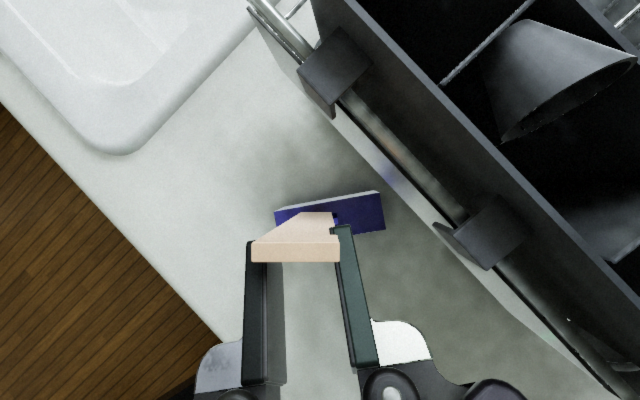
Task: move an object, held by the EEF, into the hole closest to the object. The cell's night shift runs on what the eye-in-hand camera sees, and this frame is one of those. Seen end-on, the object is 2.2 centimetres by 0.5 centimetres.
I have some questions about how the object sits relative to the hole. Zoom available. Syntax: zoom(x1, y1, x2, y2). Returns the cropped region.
zoom(270, 180, 370, 280)
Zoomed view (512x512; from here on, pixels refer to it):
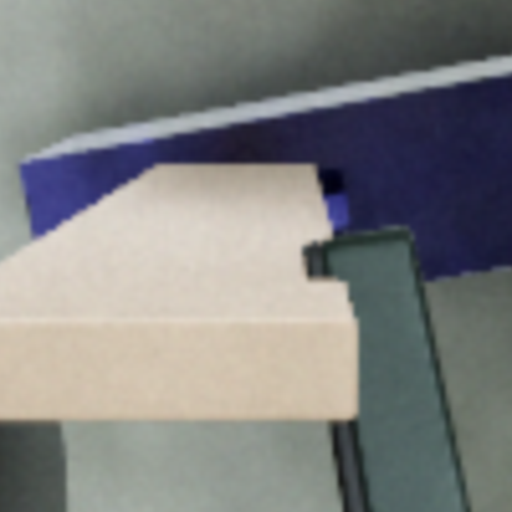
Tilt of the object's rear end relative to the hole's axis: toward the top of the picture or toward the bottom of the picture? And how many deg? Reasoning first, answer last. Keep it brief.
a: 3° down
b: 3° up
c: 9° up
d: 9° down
Leading end at (235, 181)
50 mm back along its center line: (217, 214)
If it were straight, that would be at (188, 242)
The difference has a component of 27.8 px toward the top of the picture
At about 9.43 px/mm, that's 27.8 / 9.43 = 2.9 mm
Its rear end leans asin(2.9 / 50) = 3° that way, so its leading end points toward the bottom of the picture
=> b
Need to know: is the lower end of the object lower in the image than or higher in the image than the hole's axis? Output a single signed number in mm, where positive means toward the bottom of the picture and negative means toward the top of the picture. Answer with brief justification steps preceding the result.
Leading end at (235, 181), hole at (257, 212)
Gap along the axis ≈ 3.6 mm
Pushed straight in, it lands at (238, 178)
Its miss has a component of 33.3 px toward the top of the picture
Scale that way ≈ 6.99 px/mm
Offset = 33.3 / 6.99 = 4.8 mm
=> -4.8
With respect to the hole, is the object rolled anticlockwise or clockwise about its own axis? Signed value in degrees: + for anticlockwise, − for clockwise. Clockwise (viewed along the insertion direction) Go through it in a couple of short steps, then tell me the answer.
Across its leading end, its midline runs from (156, 182) to (314, 181)
Matched to the hole, that would run from (158, 195) to (313, 167)
So it's rolled about 10° clockwise
=> -10
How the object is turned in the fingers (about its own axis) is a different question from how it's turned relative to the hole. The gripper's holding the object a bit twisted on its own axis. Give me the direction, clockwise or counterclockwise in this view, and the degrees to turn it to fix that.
Counterclockwise, 9°
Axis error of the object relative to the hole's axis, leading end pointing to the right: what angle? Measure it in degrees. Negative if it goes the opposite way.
-3
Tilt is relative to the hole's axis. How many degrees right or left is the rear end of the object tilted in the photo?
3° right.
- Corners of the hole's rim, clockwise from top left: (165, 198), (340, 167), (351, 225), (176, 256)
